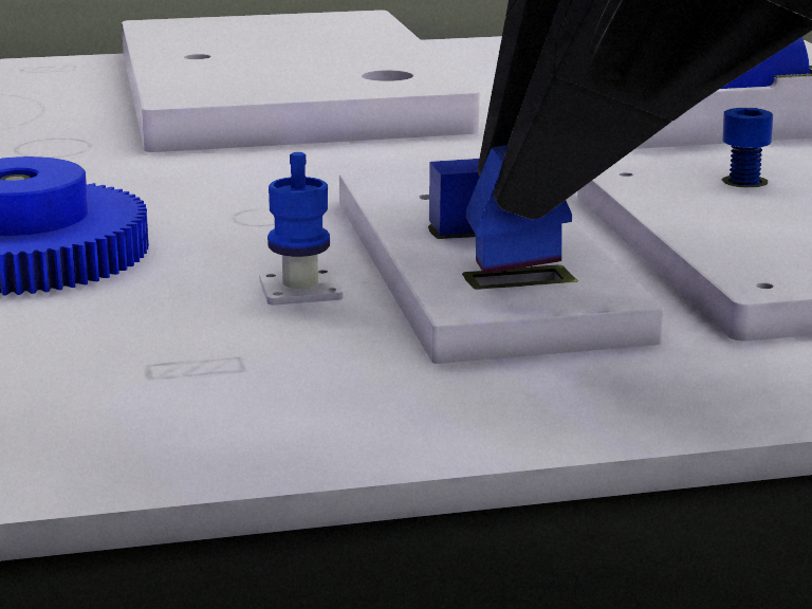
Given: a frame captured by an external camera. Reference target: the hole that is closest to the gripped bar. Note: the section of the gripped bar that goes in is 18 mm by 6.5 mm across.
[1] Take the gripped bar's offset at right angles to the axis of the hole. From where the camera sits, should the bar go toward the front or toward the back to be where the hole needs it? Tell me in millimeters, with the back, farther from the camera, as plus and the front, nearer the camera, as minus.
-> +1.8 mm
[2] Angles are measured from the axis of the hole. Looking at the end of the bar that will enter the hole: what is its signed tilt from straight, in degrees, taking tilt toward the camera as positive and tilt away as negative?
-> -9°
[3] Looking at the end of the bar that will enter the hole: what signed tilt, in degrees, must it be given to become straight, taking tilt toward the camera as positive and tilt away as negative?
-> 9°
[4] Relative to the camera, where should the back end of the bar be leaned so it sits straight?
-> Away from the camera
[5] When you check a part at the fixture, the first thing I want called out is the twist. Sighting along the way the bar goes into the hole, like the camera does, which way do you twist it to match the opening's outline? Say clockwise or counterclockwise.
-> clockwise
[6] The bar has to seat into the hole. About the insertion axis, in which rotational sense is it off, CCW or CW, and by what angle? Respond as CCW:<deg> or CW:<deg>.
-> CCW:3
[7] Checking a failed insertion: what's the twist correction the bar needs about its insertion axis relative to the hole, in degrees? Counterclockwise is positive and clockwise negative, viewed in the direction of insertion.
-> -3°
